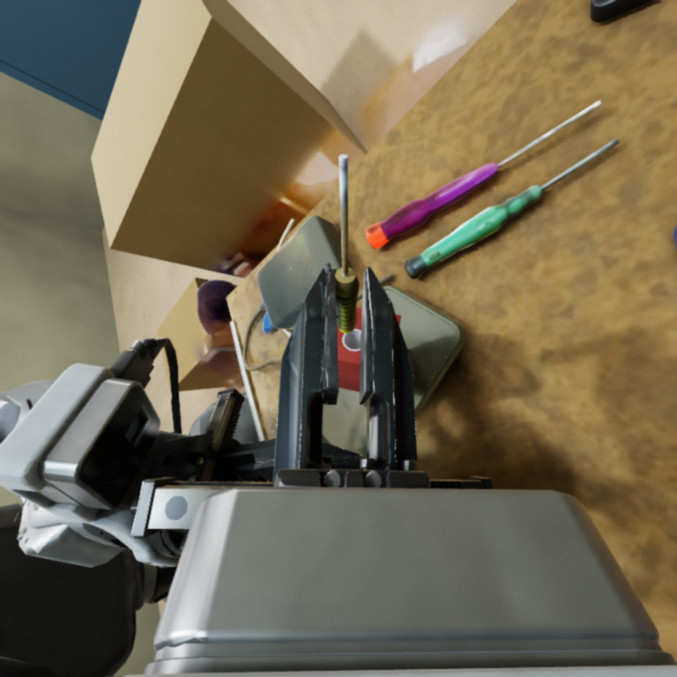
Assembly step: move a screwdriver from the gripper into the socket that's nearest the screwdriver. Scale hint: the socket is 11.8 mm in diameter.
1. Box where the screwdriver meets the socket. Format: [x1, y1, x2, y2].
[290, 280, 400, 390]
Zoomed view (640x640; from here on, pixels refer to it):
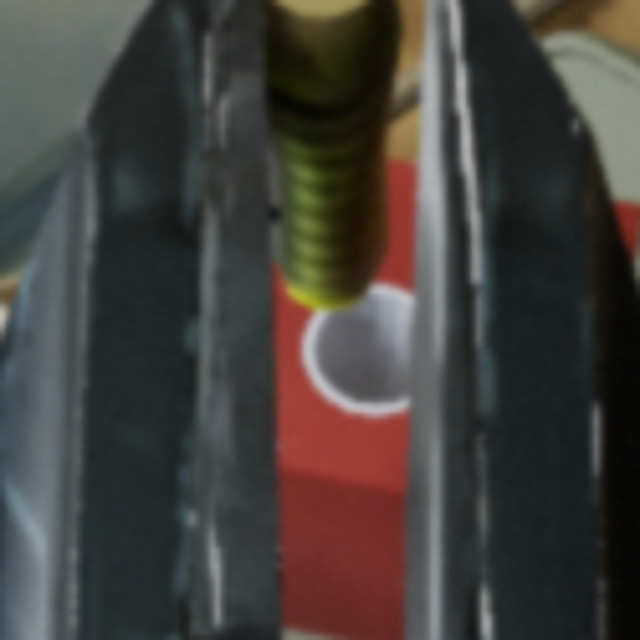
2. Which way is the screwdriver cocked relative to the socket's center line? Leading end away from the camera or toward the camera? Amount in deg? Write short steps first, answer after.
Leading end at (330, 270)
30 mm back along its center line: (324, 61)
If it were straight, that would be at (333, 59)
The difference has a component of 2.1 px toward the camera
At about 11.38 px/mm, that's 2.1 / 11.38 = 0.2 mm
Its tail end leans asin(0.2 / 30) = 0° that way
Final answer: 0°
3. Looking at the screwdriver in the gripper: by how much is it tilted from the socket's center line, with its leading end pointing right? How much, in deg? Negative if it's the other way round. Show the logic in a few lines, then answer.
Leading end at (330, 270)
30 mm back along its center line: (324, 61)
If it were straight, that would be at (333, 59)
The difference has a component of 8.5 px left
At about 13.89 px/mm, that's 8.5 / 13.89 = 0.6 mm
Its tail end leans asin(0.6 / 30) = 1° that way, so its leading end points right
Final answer: +1
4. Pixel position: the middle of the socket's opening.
(375, 348)
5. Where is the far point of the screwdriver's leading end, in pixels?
(332, 227)
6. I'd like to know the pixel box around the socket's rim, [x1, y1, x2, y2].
[313, 293, 438, 405]
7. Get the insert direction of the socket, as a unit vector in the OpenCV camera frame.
[0.02, 0.47, 0.88]
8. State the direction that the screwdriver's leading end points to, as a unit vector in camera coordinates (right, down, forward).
[0.04, 0.46, 0.89]
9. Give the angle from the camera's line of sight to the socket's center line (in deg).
28°
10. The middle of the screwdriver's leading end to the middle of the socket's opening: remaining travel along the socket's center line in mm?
16.4 mm
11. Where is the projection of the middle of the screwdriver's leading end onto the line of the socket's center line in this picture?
(381, 260)
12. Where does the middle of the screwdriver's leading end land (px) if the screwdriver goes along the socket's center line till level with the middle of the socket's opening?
(329, 357)
